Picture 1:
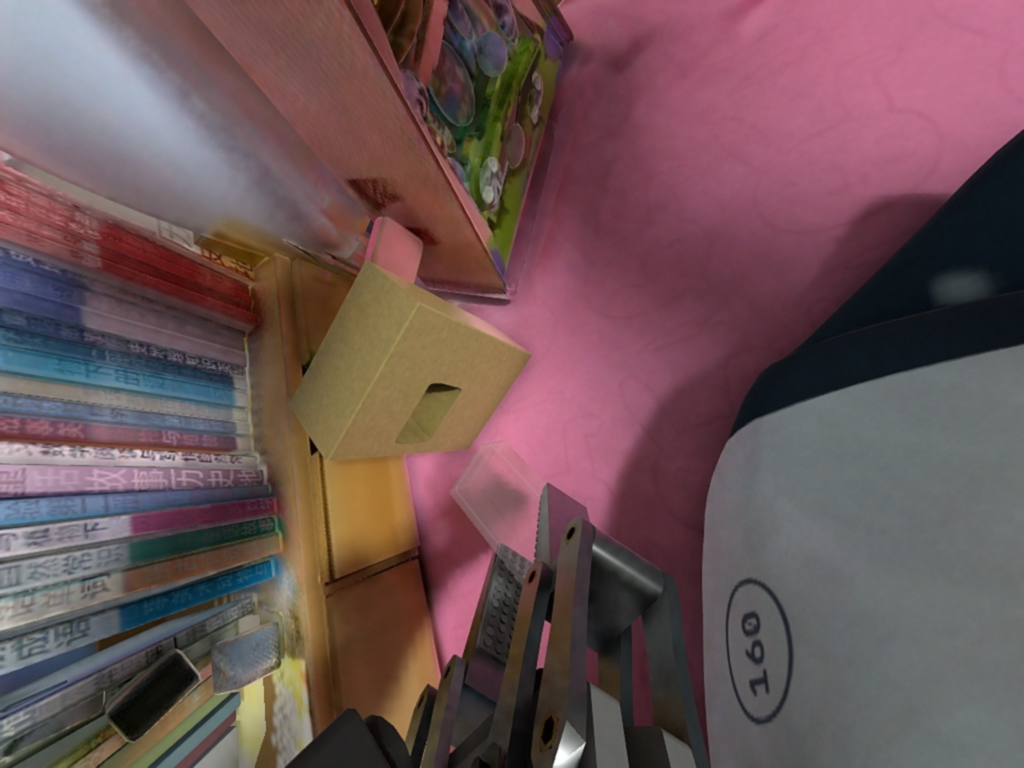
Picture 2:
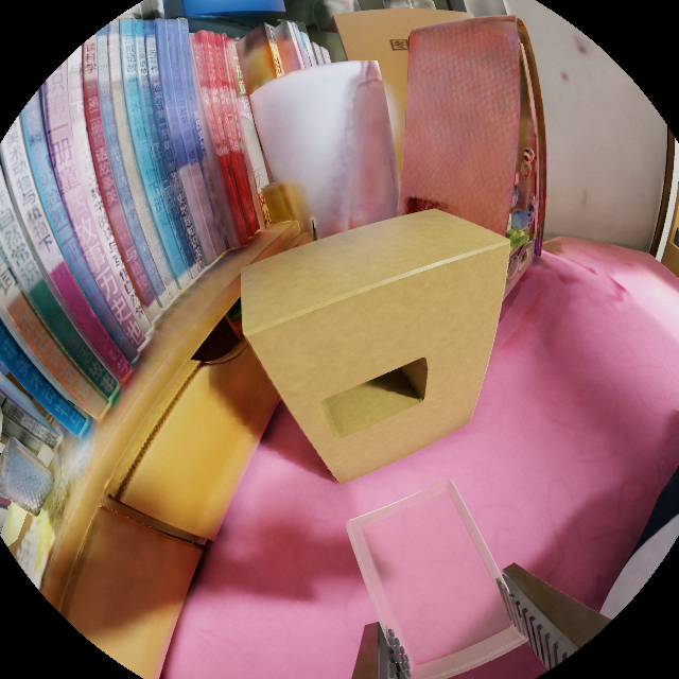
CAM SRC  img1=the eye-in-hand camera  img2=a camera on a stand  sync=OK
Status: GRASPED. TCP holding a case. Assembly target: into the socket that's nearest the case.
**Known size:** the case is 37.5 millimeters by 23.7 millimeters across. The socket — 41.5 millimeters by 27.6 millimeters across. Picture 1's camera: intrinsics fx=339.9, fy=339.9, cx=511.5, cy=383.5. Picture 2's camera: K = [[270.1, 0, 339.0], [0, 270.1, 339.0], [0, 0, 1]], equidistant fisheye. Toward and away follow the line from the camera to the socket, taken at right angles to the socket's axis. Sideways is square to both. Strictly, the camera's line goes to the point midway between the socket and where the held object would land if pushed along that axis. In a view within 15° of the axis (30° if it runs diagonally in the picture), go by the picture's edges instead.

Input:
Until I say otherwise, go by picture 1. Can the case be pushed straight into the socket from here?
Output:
No. Tilt the case's rear end 3° right, pivoting on its leading end. Roll it 6° clockwise, as seen from its rear end. Move the case 17 mm to the near side. Then guide it straight in.
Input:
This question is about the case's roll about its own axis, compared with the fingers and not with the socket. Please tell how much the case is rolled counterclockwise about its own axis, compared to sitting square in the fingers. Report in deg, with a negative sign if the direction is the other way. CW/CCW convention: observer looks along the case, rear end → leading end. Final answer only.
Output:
1
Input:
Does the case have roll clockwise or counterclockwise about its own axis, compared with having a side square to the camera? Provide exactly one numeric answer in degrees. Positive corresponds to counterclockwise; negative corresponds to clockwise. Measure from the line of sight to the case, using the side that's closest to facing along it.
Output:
34
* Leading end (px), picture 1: [476, 463]
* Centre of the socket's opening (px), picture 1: [429, 414]
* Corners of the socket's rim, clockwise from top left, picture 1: [431, 381], [463, 387], [428, 442], [392, 444]
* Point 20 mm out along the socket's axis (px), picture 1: [451, 437]
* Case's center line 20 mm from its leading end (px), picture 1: [499, 490]
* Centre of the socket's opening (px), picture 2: [378, 402]
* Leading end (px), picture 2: [400, 504]
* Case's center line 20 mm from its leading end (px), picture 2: [422, 554]
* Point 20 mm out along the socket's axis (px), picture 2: [403, 446]
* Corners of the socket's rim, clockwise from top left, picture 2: [314, 402], [428, 354], [425, 400], [333, 441]
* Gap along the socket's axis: 34 mm
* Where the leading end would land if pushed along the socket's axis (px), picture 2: [364, 430]
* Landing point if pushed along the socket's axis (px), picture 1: [440, 426]
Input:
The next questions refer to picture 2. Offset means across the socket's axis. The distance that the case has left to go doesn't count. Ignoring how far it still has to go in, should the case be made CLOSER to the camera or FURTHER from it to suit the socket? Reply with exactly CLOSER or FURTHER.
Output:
CLOSER
